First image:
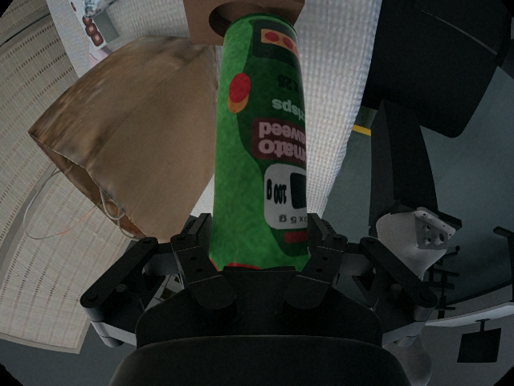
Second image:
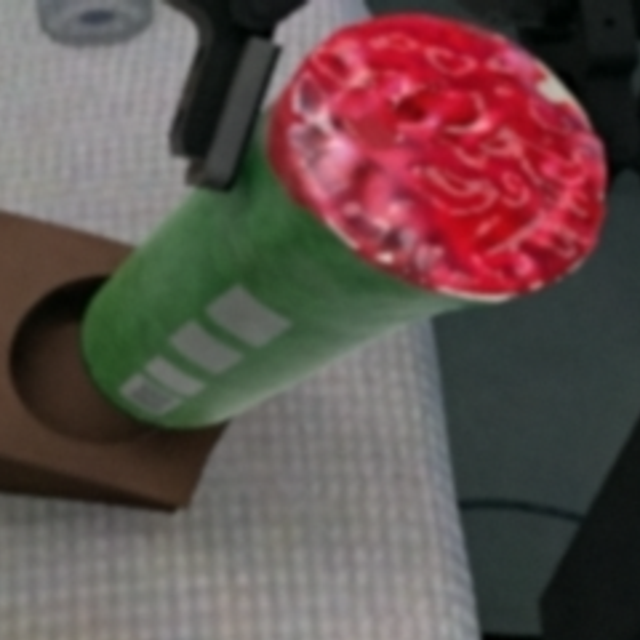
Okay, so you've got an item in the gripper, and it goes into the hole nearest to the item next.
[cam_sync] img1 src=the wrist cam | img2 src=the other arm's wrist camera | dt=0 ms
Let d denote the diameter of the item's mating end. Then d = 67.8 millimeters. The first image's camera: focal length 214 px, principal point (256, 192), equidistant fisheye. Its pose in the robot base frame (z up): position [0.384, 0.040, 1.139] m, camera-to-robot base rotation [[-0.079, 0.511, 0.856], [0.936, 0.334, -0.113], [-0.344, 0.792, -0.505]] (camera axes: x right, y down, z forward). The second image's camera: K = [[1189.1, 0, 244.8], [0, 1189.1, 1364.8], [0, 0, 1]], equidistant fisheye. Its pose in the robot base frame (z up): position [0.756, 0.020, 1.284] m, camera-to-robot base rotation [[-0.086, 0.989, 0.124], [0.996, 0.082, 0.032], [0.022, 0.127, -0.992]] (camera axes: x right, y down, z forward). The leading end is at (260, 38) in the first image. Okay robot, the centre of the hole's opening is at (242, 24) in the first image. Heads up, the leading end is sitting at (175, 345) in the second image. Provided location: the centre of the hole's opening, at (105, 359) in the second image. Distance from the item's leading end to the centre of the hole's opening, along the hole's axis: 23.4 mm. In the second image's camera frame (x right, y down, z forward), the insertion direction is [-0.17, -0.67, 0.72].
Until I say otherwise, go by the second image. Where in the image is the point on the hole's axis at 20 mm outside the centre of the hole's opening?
(109, 353)
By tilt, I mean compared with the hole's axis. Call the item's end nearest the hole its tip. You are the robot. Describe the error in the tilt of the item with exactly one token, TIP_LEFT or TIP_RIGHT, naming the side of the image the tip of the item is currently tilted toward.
TIP_LEFT
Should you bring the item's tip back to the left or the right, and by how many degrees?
The right, 8°
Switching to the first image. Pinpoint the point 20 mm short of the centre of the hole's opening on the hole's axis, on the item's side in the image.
(239, 38)
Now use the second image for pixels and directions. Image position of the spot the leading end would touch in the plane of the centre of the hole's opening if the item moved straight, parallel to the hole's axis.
(167, 352)
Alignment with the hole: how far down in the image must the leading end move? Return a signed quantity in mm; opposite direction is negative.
2.1
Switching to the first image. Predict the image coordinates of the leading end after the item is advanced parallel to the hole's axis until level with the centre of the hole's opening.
(263, 21)
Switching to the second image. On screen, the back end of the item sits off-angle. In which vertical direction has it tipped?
Up
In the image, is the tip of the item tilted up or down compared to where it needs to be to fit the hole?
down
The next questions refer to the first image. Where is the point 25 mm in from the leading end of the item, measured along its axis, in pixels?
(260, 56)
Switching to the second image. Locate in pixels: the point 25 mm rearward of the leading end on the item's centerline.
(195, 329)
